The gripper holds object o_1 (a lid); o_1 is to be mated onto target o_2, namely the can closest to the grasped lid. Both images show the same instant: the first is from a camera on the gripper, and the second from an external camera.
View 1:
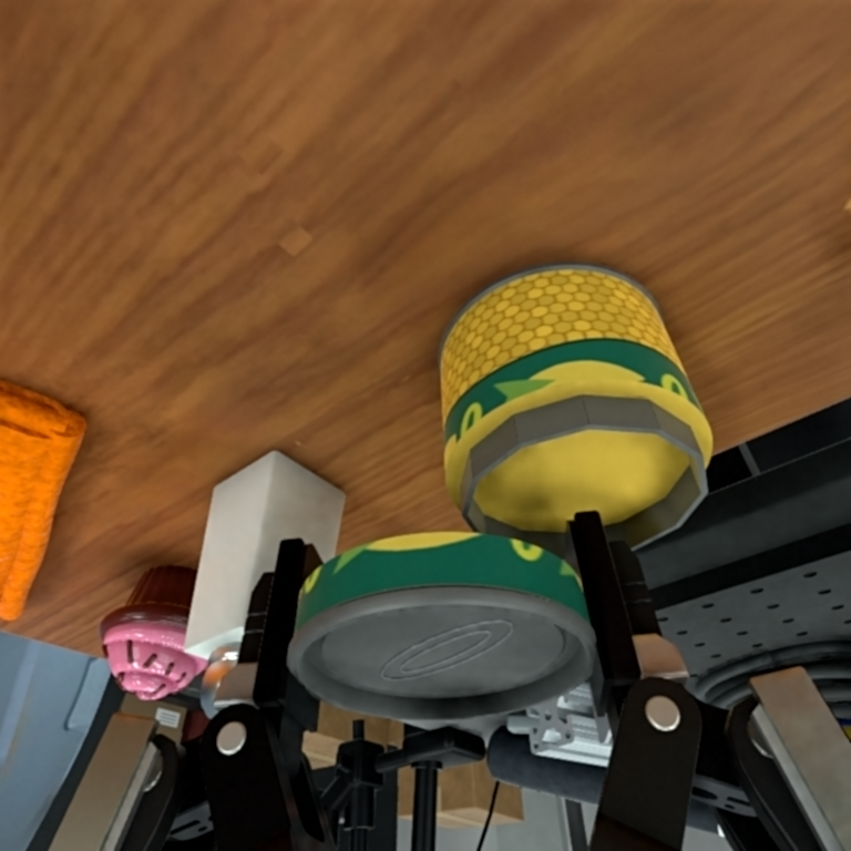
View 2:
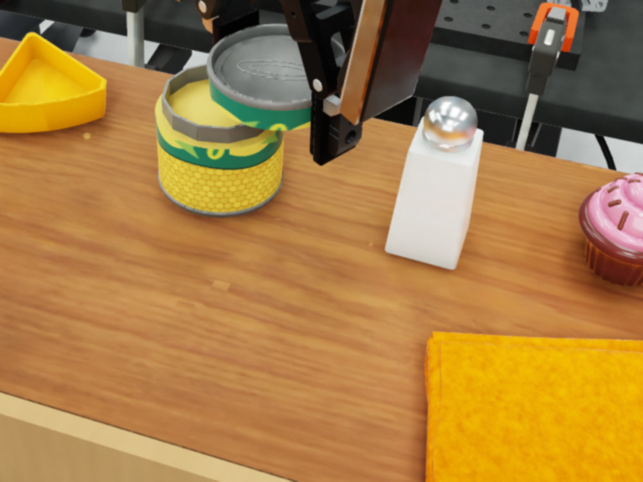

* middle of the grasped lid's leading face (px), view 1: [440, 608]
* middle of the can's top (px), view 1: [582, 504]
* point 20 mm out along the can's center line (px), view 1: [600, 584]
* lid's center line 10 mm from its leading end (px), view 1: [442, 653]
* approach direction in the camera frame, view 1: [-0.01, -0.75, 0.67]
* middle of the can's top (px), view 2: [220, 93]
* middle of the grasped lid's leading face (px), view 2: [279, 88]
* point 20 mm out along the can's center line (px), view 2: [220, 58]
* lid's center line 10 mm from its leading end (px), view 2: [279, 69]
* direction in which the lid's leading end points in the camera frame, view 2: [-0.04, 0.72, 0.69]
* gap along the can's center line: 19.5 mm
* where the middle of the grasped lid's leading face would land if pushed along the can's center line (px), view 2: [277, 123]
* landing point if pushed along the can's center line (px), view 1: [438, 533]
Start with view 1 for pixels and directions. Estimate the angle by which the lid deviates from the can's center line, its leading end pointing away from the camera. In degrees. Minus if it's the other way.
1
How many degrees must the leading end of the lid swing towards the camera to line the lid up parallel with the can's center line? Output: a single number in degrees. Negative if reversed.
1
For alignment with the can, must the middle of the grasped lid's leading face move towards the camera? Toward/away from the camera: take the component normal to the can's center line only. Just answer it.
yes
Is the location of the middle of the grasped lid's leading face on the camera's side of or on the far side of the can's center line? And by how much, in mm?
far side, 6.1 mm
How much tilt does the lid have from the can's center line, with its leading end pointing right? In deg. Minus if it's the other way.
-1
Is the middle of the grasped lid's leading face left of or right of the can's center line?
left
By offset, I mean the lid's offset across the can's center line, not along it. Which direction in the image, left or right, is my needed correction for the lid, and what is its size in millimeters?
Right, 34.7 mm
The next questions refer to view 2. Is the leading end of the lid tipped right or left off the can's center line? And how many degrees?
right, 1 deg
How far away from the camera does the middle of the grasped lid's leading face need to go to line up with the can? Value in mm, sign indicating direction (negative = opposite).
22.4
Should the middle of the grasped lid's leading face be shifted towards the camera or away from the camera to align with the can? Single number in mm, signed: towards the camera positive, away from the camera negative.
-22.4
